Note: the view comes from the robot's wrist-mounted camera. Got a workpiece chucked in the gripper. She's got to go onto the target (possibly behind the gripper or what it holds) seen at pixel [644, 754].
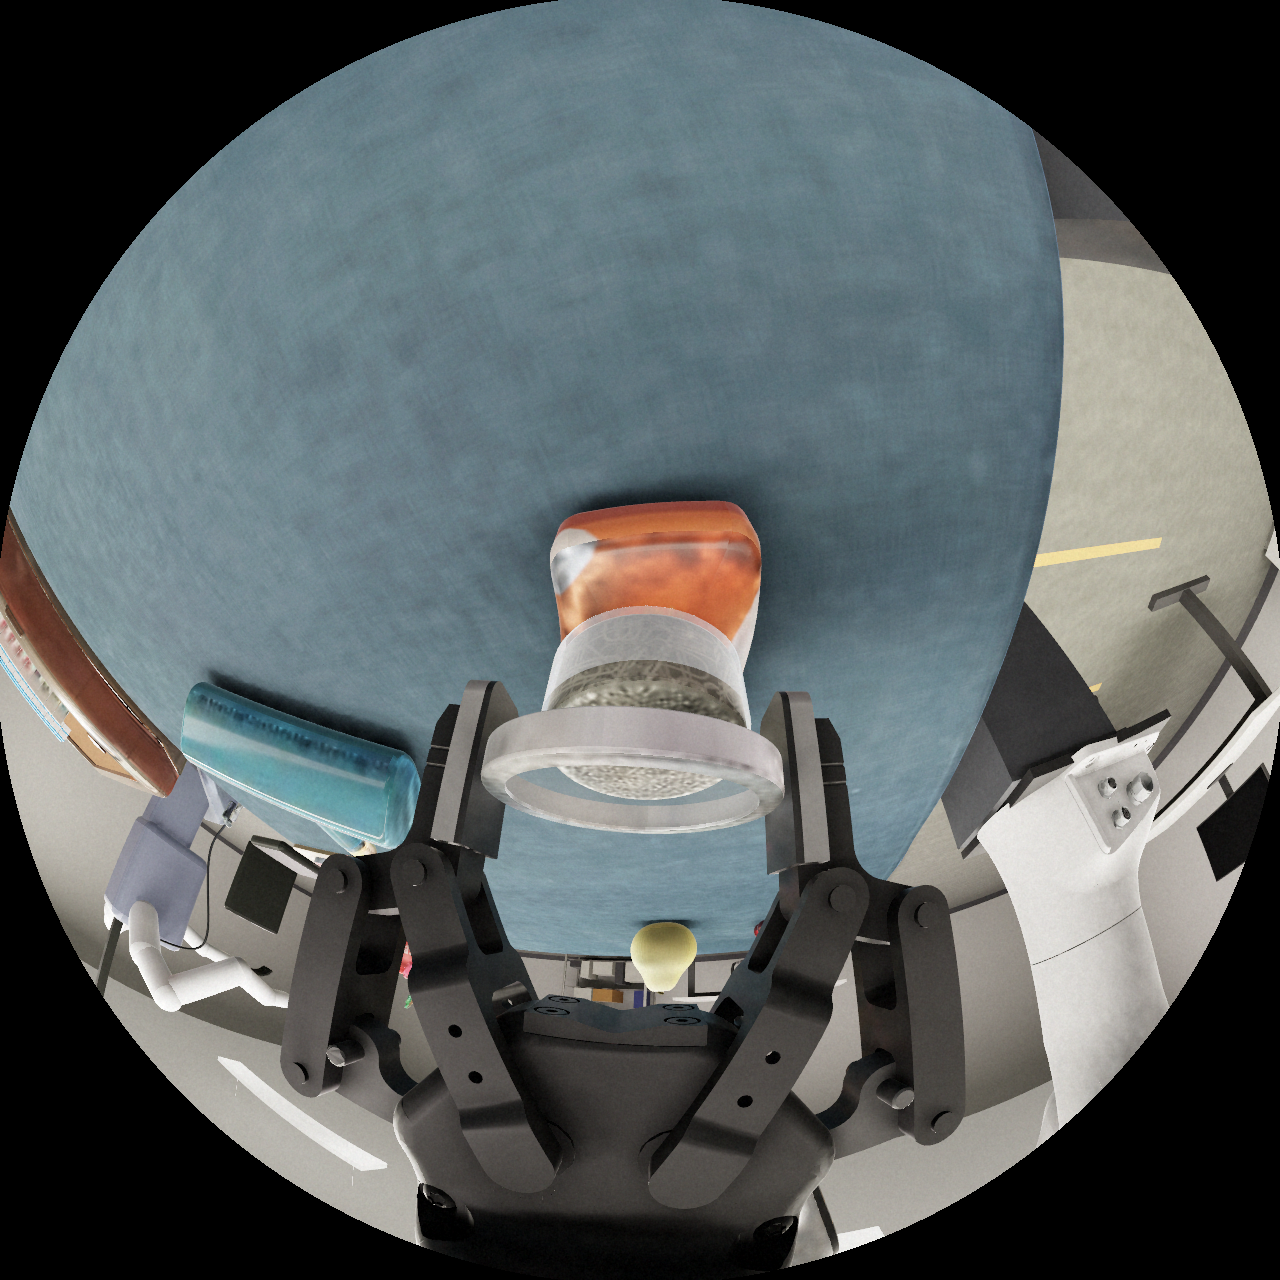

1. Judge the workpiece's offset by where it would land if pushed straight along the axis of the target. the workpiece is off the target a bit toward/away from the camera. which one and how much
toward, 19 mm
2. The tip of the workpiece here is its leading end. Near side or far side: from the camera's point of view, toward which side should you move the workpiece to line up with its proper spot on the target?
Far side
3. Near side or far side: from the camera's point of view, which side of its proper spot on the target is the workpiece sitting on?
Near side
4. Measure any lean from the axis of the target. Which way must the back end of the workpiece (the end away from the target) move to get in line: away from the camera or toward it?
Toward it
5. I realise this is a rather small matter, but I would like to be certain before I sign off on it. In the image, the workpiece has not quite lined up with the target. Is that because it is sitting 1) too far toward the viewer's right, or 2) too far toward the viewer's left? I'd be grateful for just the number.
2
